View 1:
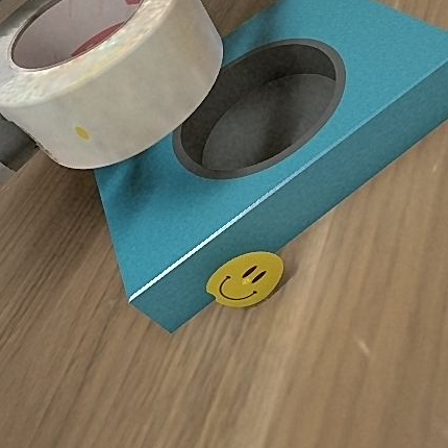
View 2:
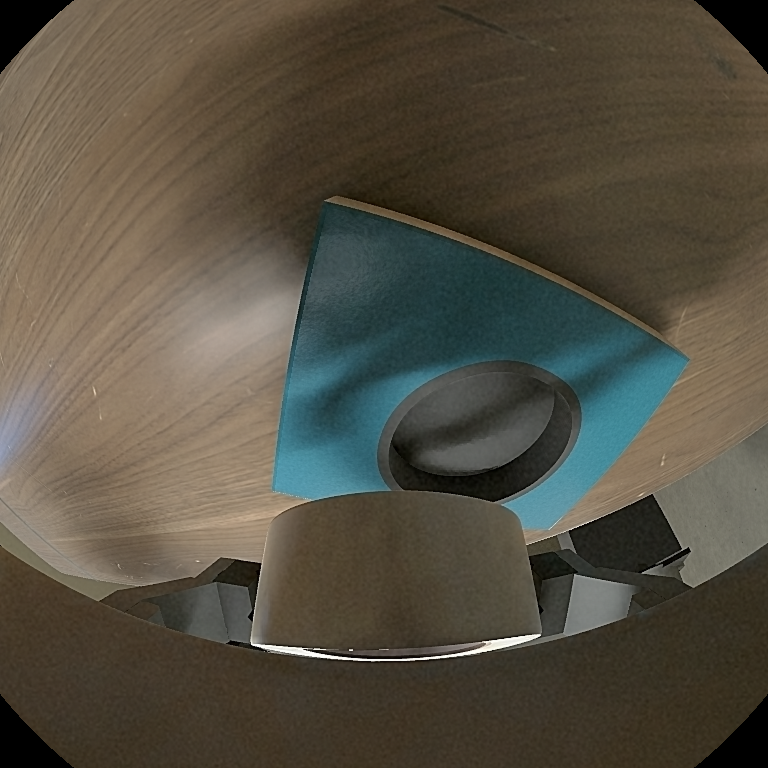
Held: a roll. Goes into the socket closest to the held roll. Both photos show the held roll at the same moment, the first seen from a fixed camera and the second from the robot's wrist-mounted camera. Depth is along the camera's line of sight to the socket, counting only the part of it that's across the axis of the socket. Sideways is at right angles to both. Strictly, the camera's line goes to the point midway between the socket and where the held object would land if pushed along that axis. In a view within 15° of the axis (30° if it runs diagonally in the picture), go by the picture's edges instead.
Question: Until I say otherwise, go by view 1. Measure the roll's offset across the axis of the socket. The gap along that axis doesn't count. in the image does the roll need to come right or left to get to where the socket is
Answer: right
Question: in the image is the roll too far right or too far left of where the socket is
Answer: too far left
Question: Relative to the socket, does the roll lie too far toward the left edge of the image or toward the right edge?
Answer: It lies too far toward the left edge.
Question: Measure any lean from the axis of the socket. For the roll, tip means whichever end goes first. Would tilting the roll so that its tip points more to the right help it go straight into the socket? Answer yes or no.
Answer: yes
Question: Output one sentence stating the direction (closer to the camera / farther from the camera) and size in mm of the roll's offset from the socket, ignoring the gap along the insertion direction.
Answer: The roll is 7.4 mm closer to the camera.
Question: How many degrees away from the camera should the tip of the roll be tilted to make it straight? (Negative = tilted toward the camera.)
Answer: -7°
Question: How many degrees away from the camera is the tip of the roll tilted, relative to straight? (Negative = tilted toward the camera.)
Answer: 7°
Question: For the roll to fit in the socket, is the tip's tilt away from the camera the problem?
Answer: Yes
